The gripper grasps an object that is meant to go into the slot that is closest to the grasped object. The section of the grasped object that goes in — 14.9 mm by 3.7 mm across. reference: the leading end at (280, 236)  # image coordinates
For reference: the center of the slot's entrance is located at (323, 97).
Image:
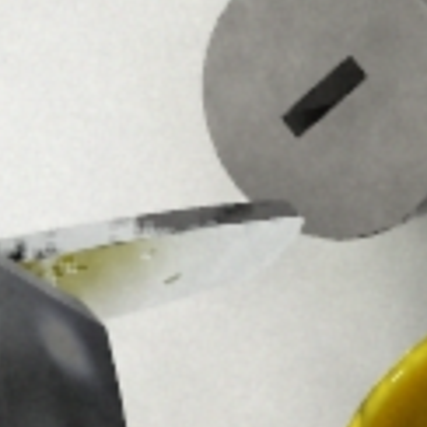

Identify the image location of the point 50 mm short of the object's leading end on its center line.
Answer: (109, 272)

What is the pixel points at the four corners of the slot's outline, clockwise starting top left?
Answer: (280, 116), (350, 54), (368, 77), (297, 139)

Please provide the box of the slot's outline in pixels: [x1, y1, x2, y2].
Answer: [280, 54, 368, 139]

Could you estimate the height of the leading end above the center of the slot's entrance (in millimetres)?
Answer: 14.2 mm

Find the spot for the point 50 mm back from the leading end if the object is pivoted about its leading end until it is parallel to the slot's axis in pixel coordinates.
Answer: (80, 310)

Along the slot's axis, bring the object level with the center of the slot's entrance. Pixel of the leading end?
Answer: (325, 219)

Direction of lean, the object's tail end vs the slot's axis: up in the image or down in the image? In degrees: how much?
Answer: up, 4 degrees

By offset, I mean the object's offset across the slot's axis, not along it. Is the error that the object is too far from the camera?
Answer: Yes

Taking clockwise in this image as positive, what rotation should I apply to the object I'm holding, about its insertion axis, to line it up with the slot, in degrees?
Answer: +11°

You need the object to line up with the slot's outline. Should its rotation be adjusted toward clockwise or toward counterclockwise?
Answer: It should be adjusted toward clockwise.

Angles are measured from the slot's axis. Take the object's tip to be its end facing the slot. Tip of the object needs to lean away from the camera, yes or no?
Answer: No
